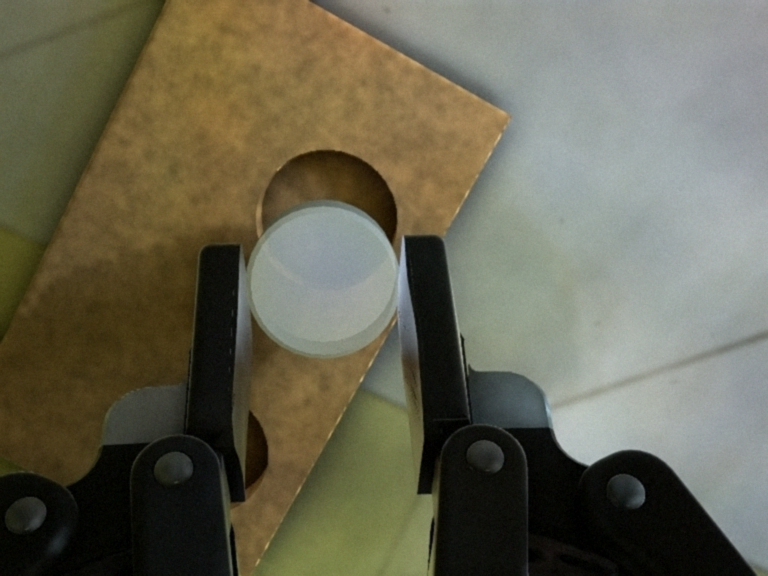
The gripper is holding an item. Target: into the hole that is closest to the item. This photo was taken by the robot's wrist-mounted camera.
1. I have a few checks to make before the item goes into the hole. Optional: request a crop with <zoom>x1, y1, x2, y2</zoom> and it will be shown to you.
<zoom>160, 100, 490, 430</zoom>
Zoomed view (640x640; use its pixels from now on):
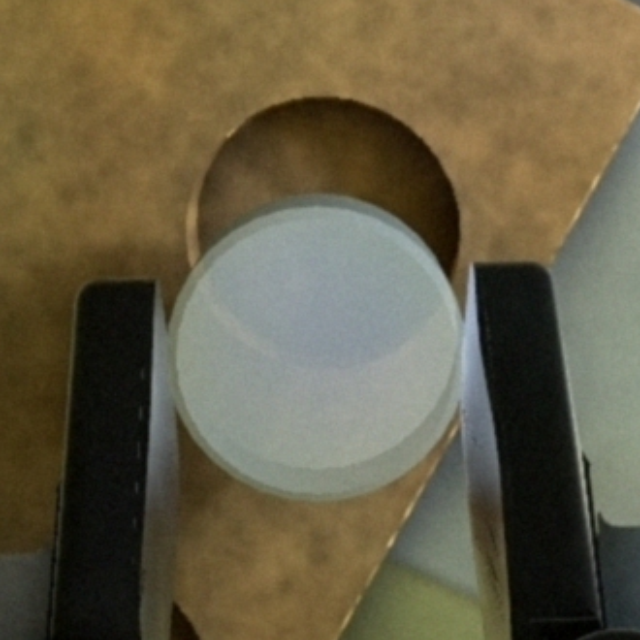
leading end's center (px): [317, 333]
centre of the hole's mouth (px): [323, 235]
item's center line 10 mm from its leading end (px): [317, 352]
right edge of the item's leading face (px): [457, 331]
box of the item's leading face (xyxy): [177, 194, 456, 468]
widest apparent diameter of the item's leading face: 280 px
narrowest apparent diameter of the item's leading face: 273 px
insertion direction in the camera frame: [0.00, -0.20, 0.98]
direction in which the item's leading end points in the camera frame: [-0.06, -0.19, 0.98]
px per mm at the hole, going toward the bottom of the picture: 9.9

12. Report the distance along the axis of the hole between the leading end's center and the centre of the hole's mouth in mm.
Hard to tell when looking along the axis: roughly 2 to 21 mm. A look from the side would help.
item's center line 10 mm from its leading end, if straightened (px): [310, 353]
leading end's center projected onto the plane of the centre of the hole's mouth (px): [324, 316]

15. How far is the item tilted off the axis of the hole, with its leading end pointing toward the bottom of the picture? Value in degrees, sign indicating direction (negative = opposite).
0

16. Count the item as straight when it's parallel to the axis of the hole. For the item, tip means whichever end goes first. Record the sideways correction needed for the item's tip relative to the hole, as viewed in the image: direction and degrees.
Right, 4°

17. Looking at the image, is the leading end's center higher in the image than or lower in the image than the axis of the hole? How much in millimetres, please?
lower, 8.3 mm

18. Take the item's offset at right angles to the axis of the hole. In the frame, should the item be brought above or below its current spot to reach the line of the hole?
Above
